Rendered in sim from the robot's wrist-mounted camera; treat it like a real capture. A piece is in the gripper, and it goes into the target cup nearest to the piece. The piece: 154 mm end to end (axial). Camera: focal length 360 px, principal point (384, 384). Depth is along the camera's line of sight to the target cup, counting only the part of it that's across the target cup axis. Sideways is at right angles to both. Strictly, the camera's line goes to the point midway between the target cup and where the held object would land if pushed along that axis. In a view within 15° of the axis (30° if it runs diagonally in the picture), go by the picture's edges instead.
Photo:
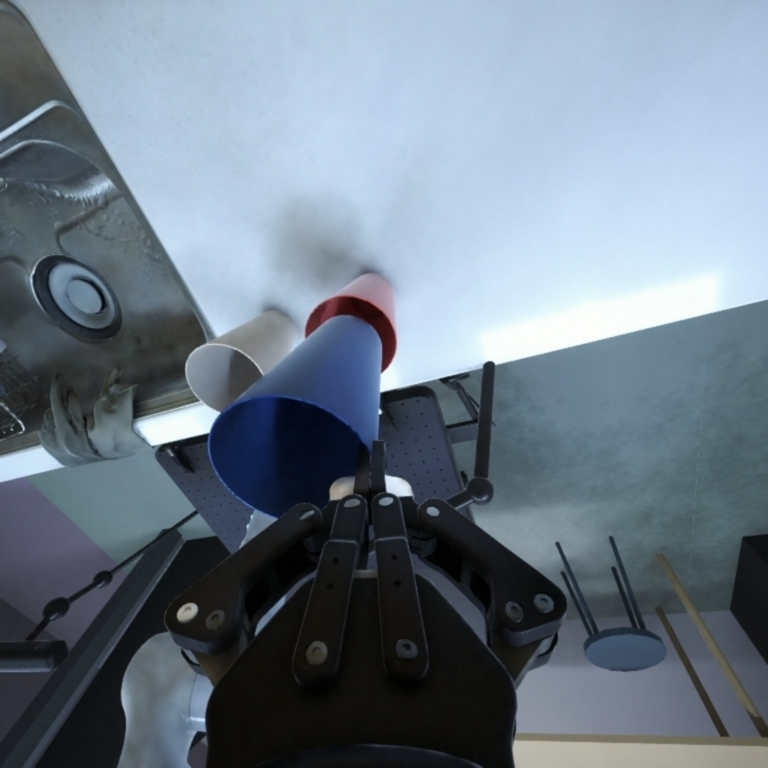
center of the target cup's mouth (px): (350, 341)
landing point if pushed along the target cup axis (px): (354, 335)
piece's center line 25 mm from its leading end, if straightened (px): (343, 358)
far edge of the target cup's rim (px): (333, 376)
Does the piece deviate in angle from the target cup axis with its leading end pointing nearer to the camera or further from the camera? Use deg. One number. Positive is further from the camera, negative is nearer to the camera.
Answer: -0.5
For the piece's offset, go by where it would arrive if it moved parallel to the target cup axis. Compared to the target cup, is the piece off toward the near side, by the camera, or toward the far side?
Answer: Toward the near side, 8 mm.
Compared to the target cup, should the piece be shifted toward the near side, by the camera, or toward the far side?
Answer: Toward the far side, 8 mm.
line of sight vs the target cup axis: 26.2 degrees
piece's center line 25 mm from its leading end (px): (343, 358)
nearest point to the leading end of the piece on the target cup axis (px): (344, 353)
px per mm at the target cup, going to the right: 1.0
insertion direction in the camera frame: [0.11, -0.50, 0.86]
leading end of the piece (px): (349, 346)
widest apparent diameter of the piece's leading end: 66 px
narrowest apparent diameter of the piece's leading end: 58 px
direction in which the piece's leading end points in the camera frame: [0.12, -0.51, 0.85]
